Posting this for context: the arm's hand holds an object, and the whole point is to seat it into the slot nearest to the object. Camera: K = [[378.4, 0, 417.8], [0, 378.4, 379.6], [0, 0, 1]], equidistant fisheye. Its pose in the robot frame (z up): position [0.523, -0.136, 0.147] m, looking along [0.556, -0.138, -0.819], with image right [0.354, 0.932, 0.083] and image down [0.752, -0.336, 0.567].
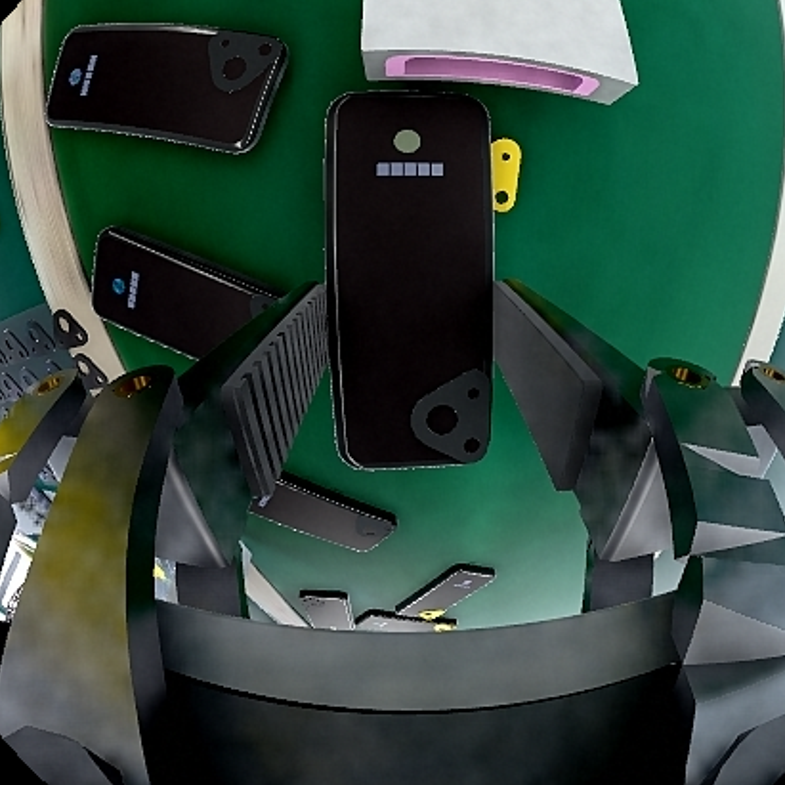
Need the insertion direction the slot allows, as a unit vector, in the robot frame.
[-0.88, 0.35, -0.33]
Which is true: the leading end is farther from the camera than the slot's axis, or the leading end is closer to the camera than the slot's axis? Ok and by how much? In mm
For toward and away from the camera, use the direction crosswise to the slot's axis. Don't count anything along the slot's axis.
farther, 11.5 mm
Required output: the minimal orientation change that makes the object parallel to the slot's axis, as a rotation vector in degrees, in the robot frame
[0, 1, 0]
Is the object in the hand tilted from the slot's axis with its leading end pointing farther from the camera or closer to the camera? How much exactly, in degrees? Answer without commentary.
farther, 1 degree
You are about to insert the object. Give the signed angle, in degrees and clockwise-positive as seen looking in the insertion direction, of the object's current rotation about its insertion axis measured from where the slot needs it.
+3°
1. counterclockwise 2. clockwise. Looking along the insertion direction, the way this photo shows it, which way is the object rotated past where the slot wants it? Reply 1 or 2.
2
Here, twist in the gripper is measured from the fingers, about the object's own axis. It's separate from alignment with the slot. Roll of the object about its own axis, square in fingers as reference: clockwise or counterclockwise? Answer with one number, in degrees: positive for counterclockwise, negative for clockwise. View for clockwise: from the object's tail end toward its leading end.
-4
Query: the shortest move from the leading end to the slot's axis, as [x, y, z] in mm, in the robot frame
[3.6, 22.9, 14.9]
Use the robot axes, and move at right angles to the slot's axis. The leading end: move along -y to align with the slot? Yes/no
no
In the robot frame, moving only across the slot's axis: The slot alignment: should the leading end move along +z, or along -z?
+z
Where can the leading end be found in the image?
(407, 93)
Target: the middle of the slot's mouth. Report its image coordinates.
(497, 70)
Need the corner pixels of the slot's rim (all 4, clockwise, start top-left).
(404, 56), (587, 78), (573, 91), (404, 74)
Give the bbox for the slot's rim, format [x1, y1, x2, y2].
[404, 56, 587, 91]
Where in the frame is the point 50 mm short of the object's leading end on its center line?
(410, 252)
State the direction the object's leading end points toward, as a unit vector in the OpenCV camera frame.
[-0.02, -0.97, -0.25]
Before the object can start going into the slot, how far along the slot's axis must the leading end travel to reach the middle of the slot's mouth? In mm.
1.2 mm
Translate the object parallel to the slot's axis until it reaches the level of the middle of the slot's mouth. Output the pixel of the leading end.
(407, 90)
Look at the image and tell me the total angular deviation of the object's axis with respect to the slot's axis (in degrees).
1 degree
